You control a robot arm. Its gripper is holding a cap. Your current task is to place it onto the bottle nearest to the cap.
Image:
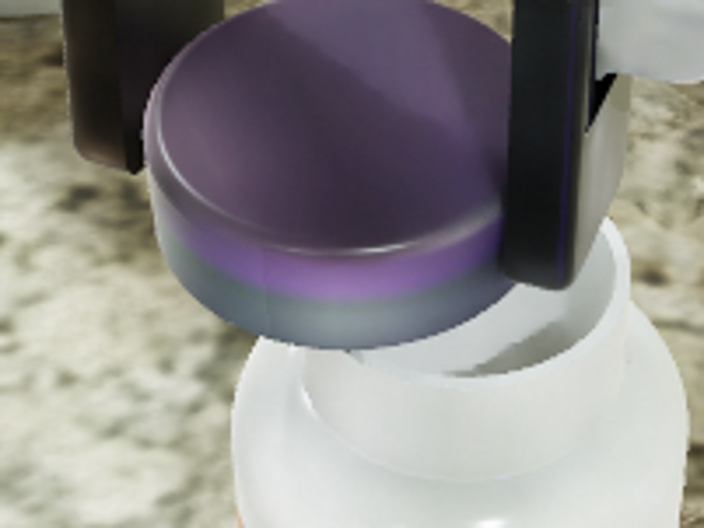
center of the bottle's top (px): x=466, y=267
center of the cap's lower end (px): x=356, y=208
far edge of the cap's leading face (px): x=358, y=80
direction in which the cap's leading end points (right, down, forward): [-0.10, 0.69, 0.71]
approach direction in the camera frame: [-0.11, 0.73, 0.68]
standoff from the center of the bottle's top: 4.7 mm
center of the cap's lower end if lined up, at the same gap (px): x=467, y=234
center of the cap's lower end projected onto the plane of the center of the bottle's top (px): x=357, y=241
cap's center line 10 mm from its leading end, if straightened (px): x=354, y=134
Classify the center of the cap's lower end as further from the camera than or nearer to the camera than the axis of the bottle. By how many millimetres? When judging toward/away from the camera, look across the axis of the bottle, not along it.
4.0 mm further
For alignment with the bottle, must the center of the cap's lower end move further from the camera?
no
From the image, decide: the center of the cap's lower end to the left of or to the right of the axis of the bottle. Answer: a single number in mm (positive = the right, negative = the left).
-11.1
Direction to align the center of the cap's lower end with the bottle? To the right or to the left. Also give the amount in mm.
11.1 mm right
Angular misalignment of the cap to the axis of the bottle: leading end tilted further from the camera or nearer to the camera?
further
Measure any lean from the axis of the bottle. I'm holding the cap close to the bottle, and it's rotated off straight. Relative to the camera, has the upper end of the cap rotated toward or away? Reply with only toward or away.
toward
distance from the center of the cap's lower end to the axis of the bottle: 11.8 mm
